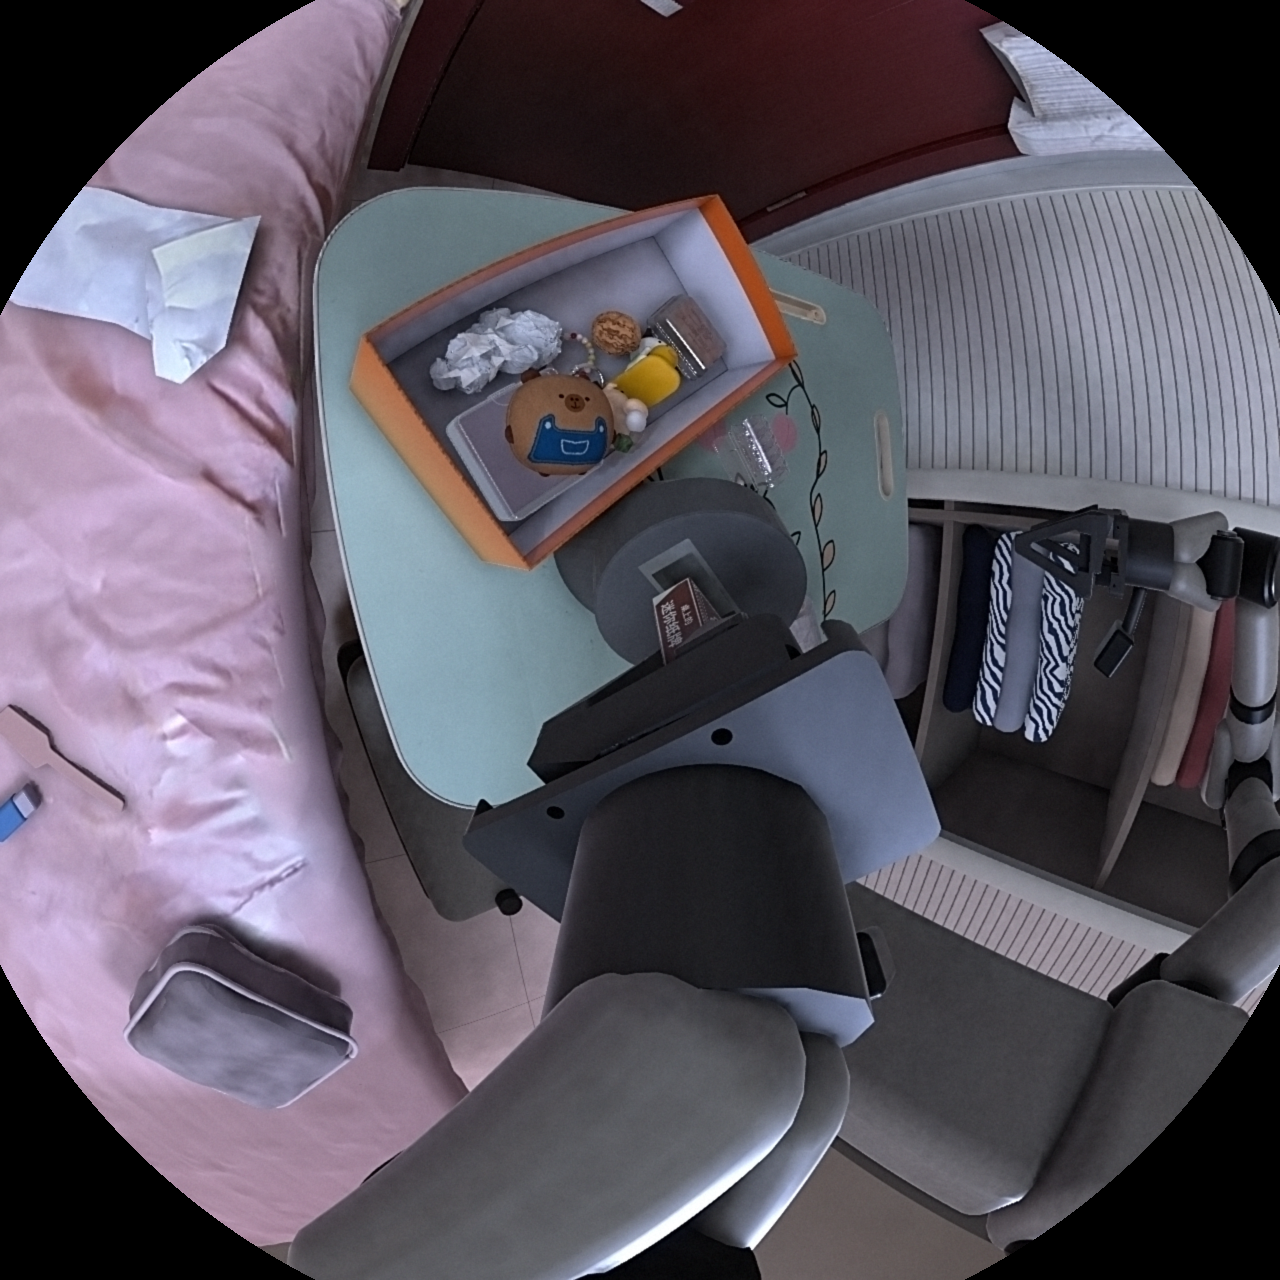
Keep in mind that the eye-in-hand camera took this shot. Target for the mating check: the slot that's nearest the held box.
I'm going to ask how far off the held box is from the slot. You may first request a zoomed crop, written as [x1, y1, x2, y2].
[540, 500, 780, 740]
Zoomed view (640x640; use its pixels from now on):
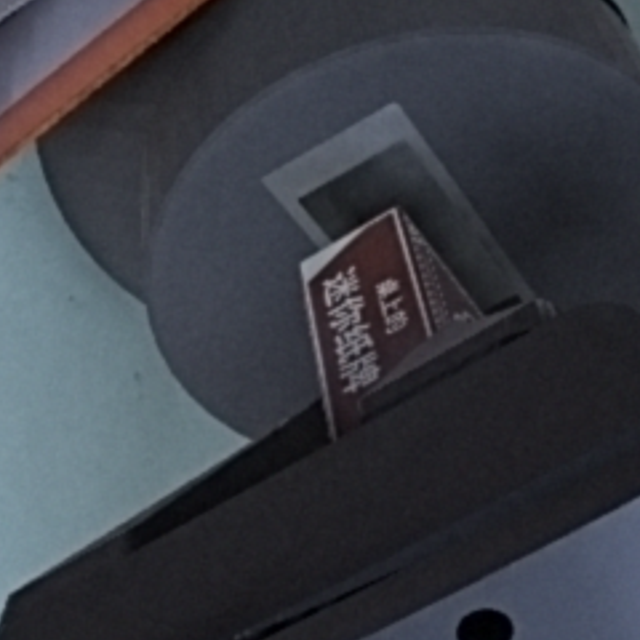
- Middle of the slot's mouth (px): (437, 280)
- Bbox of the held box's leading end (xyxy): [296, 203, 562, 464]
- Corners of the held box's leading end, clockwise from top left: (296, 262), (398, 203), (562, 418), (474, 464)
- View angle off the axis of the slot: 43°
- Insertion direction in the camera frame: [-0.09, -0.71, 0.70]
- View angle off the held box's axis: 44°
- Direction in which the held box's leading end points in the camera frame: [-0.10, -0.68, 0.72]
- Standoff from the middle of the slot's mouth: 22.9 mm
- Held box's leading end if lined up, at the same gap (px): (461, 367)
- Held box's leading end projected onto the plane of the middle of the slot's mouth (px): (417, 259)
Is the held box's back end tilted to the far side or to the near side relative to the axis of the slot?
Near side
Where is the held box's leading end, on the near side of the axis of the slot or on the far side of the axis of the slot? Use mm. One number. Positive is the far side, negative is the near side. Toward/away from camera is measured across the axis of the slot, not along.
-6.5
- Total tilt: 2°
